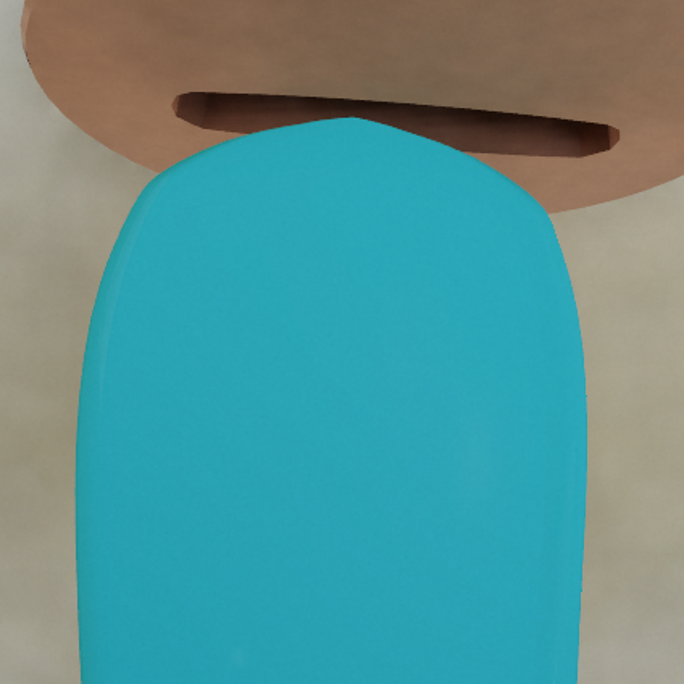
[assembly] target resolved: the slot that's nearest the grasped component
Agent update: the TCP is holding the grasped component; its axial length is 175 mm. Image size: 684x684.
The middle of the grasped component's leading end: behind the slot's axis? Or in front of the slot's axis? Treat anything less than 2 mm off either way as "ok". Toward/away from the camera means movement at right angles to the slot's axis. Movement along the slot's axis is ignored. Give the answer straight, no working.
ok
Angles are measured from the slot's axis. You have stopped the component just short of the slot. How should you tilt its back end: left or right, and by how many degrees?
Left, 2°
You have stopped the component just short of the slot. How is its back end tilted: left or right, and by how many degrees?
Right, 2°
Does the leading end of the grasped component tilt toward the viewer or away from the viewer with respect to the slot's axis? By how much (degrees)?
Away, 8°
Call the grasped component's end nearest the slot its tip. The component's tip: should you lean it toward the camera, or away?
toward
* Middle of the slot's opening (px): [400, 126]
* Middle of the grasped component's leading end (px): [348, 135]
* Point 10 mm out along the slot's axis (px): [394, 292]
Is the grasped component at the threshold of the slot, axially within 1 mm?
Yes
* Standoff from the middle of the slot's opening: 0.9 mm
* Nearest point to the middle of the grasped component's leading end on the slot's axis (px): [400, 140]
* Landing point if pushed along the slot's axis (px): [349, 121]
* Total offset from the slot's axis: 3.1 mm
